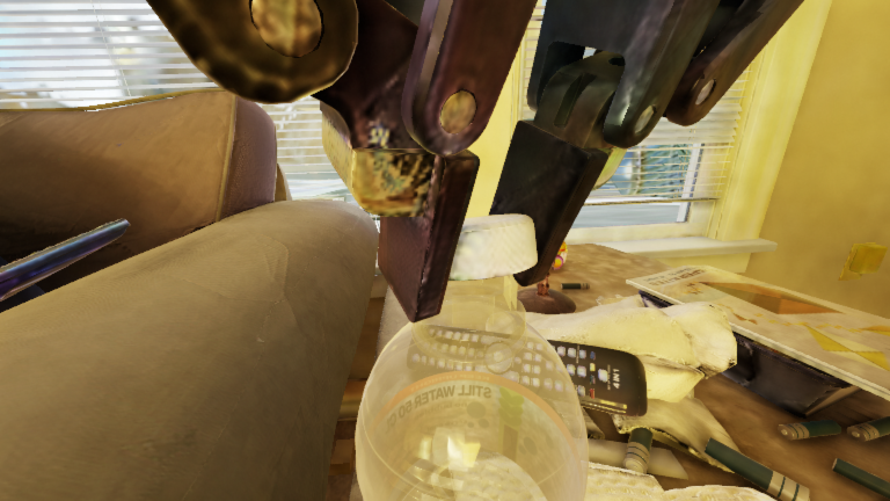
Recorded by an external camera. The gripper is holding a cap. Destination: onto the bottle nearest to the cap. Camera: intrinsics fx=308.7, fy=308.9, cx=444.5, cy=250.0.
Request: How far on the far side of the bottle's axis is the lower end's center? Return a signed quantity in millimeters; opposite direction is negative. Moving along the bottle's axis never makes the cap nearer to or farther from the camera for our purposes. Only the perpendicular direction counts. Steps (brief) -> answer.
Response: Lower end at (476, 265), bottle at (469, 277)
Gap along the axis ≈ 3.6 mm
Pushed straight on, it lands at (475, 278)
Its miss has a component of 0.9 px nearer to the camera
Scale that way ≈ 1.58 px/mm
Offset = 0.9 / 1.58 = 0.6 mm
Answer: -0.6

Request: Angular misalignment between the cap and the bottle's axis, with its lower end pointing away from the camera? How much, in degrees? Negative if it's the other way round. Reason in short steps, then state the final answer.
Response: If it were straight, the cap would be seen about 69° from end-on
It's seen about 78° from end-on
Its rear end leans 78 - 69 = 9° further from the camera, so its lower end points nearer to the camera
Answer: -9

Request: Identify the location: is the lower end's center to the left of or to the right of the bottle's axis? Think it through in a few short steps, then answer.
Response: Lower end at (476, 265), bottle at (469, 277)
Gap along the axis ≈ 3.6 mm
Pushed straight on, it lands at (475, 278)
Its miss has a component of 6.4 px to the right
Scale that way ≈ 4.0 px/mm
Offset = 6.4 / 4.0 = 1.6 mm
Answer: Right

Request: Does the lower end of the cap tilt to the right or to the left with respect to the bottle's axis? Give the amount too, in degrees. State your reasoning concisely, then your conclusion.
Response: Lower end at (476, 265)
10 mm back along its center line: (471, 224)
If it were straight, that would be at (476, 225)
The difference has a component of 4.8 px to the left
At about 4.21 px/mm, that's 4.8 / 4.21 = 1.1 mm
Its rear end leans asin(1.1 / 10) = 6° that way, so its lower end points to the right
Answer: Right, 6°
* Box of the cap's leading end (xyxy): [417, 253, 537, 281]
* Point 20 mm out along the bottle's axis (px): (470, 197)
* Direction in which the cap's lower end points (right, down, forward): [0.12, 0.98, 0.16]
